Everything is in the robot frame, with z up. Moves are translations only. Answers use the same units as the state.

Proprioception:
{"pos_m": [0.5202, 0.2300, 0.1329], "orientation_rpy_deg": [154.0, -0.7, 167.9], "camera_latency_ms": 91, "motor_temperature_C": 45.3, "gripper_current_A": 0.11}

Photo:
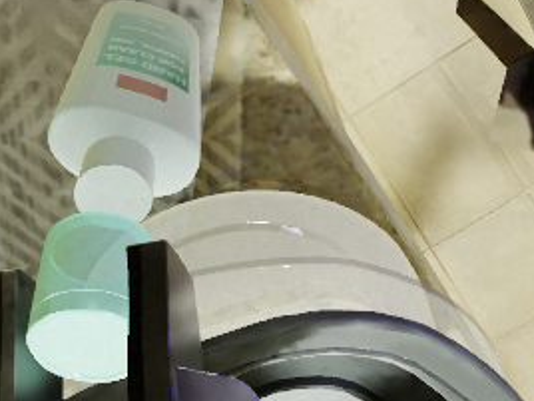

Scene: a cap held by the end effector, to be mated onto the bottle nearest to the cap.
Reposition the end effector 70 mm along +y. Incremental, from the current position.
[0.0000, 0.0700, 0.0000]
